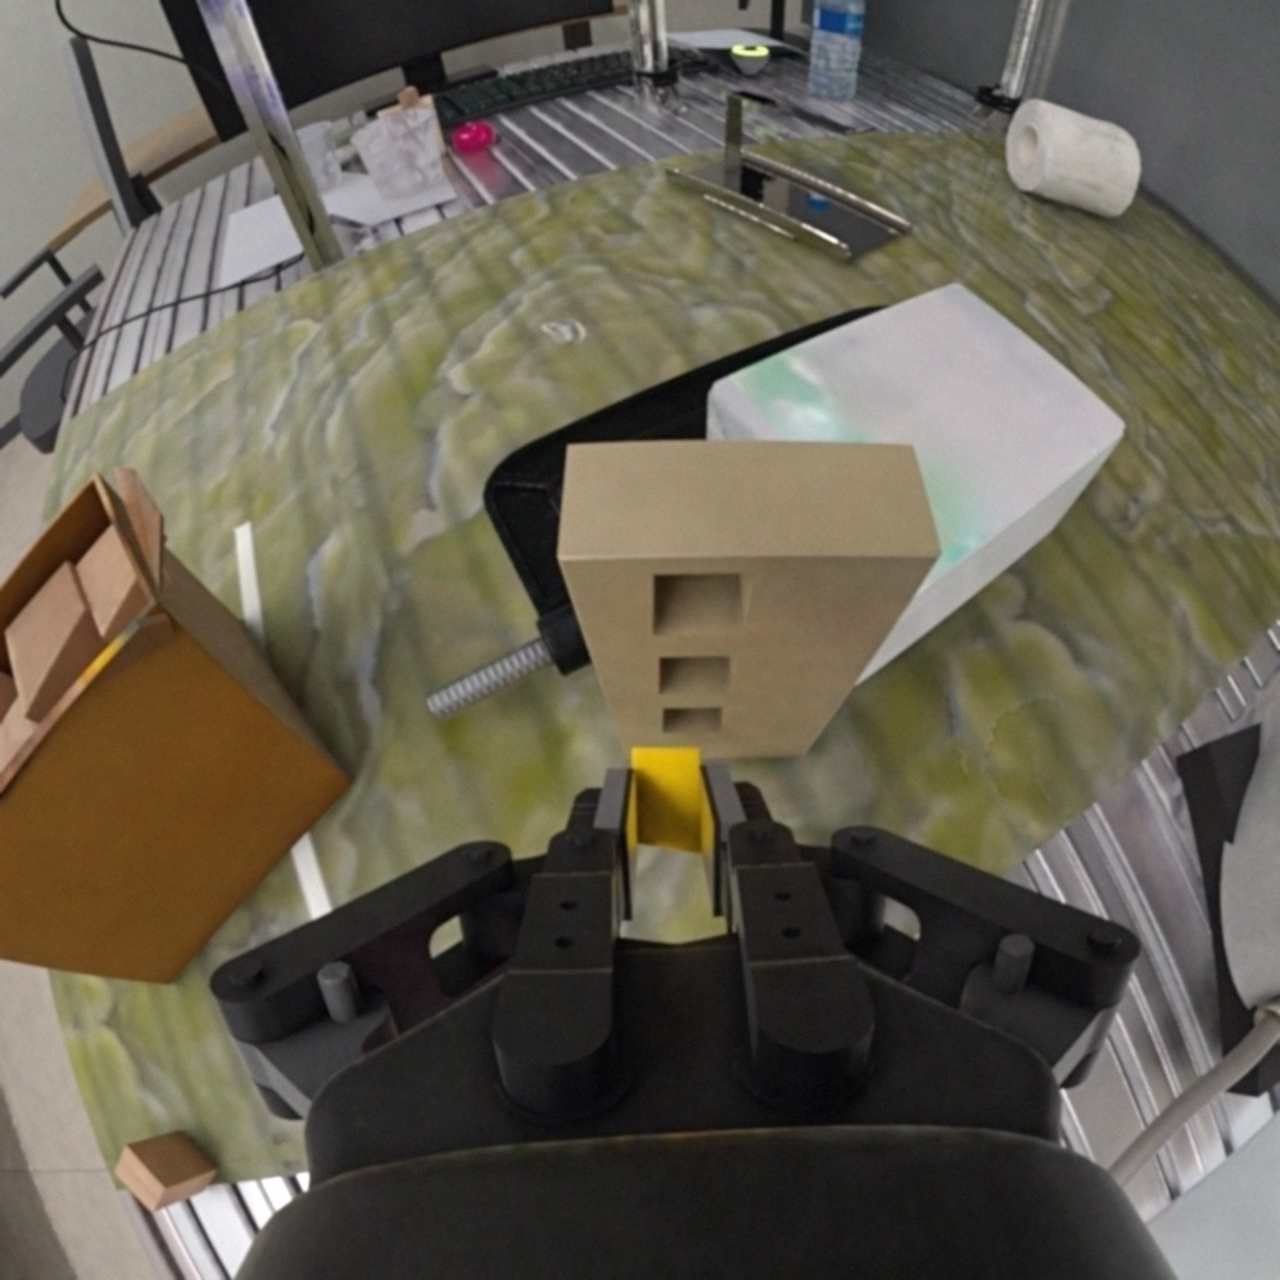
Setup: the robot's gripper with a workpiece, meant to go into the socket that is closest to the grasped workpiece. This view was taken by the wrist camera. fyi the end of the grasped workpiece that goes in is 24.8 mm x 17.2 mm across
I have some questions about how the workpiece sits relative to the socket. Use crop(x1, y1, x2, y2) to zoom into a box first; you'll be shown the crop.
crop(560, 620, 850, 910)
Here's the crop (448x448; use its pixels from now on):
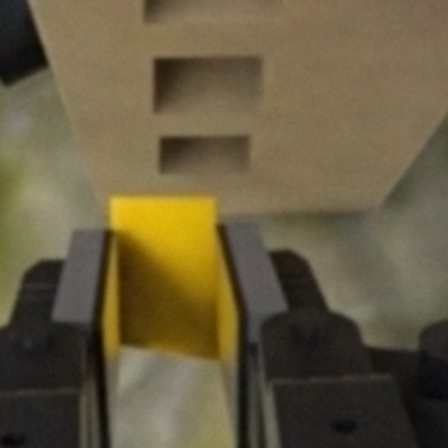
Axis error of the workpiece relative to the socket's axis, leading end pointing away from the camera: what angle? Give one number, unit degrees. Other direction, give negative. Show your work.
If it were straight, the workpiece would be seen about 76° from end-on
It's seen about 82° from end-on
Its rear end leans 82 - 76 = 6° further from the camera, so its leading end points nearer to the camera
Answer: -6
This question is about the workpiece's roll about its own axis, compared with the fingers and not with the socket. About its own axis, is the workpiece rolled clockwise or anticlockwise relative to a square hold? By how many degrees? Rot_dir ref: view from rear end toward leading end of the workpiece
Anticlockwise, 1°
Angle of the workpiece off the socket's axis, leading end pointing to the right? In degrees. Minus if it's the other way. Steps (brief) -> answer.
Leading end at (164, 206)
20 mm back along its center line: (164, 322)
If it were straight, that would be at (164, 321)
The difference has a component of 0.5 px to the left
At about 5.95 px/mm, that's 0.5 / 5.95 = 0.1 mm
Its rear end leans asin(0.1 / 20) = 0° that way
Answer: 0
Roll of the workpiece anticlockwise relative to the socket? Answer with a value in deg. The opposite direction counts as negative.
-1
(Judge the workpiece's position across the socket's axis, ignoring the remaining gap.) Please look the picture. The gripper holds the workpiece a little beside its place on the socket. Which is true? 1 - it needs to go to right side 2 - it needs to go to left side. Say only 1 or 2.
1
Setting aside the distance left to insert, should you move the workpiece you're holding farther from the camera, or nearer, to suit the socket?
Nearer
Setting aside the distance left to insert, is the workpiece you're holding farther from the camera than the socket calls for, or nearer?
Farther
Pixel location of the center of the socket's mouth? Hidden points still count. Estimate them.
(210, 87)
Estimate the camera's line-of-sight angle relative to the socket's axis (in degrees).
69°
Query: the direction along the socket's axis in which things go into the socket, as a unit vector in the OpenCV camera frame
[0.01, -0.91, 0.41]
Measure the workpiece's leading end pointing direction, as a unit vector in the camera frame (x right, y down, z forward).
[0.01, -0.95, 0.30]
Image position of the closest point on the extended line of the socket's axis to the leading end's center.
(212, 199)
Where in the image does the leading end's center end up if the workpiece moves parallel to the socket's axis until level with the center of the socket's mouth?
(163, 96)
